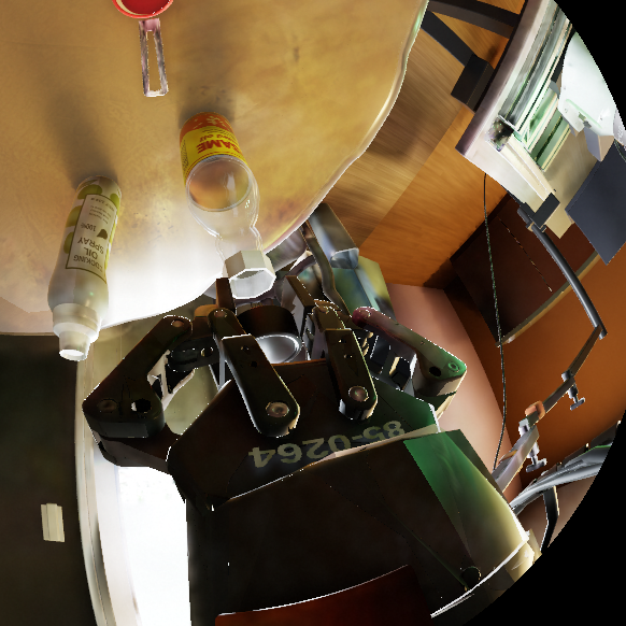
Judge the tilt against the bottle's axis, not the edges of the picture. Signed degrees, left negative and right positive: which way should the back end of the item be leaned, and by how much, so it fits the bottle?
+2°
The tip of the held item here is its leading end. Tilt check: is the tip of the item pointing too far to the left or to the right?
right
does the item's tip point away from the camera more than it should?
yes
